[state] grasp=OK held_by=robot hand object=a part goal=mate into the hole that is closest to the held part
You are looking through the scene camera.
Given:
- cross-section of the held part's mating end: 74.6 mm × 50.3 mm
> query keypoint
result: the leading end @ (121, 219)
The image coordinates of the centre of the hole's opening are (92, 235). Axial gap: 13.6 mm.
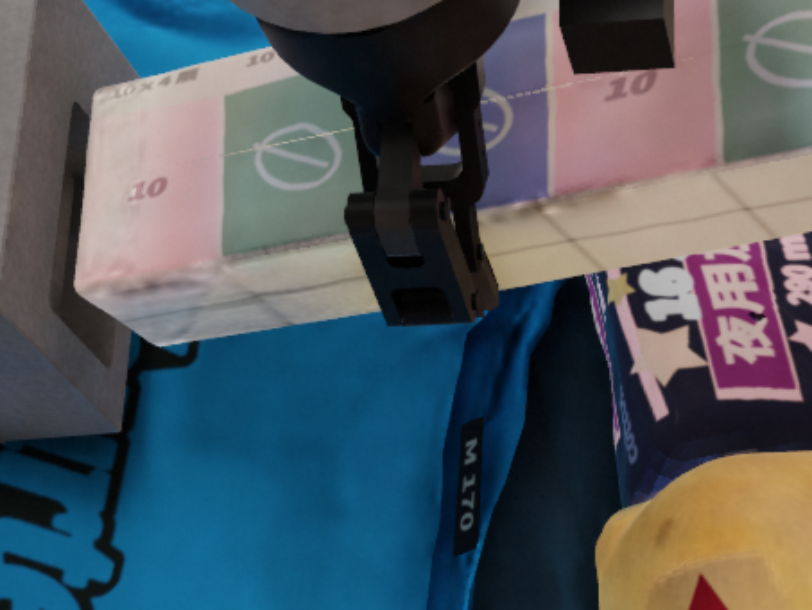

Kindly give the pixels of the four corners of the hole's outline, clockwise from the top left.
(73, 96), (132, 170), (110, 372), (47, 306)

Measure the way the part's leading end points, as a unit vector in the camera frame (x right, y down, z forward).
[-0.87, 0.18, 0.46]

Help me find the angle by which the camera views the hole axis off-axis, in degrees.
67 deg

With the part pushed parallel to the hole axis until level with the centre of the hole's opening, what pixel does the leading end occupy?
(83, 223)

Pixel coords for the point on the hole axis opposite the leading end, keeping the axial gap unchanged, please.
(130, 231)

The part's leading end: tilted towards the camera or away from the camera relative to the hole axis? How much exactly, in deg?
away, 12 deg

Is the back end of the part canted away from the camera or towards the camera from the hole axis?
towards

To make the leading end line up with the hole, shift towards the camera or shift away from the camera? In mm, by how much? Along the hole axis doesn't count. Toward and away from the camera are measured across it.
away, 6.2 mm

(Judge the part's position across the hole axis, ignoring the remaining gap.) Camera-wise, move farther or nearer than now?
Farther

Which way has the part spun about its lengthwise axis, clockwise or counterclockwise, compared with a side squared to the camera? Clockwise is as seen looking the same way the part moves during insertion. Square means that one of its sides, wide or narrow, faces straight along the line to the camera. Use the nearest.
clockwise

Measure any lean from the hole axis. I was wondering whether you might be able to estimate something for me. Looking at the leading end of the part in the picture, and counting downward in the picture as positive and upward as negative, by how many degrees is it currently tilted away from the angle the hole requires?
+5°

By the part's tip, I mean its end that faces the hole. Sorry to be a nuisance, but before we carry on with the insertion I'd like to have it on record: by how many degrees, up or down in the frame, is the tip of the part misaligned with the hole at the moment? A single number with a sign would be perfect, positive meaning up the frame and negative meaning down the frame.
-5°

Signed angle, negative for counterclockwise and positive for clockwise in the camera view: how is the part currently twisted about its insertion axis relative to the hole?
-2°

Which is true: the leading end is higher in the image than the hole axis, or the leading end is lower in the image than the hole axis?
higher

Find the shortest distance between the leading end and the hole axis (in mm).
7.6 mm
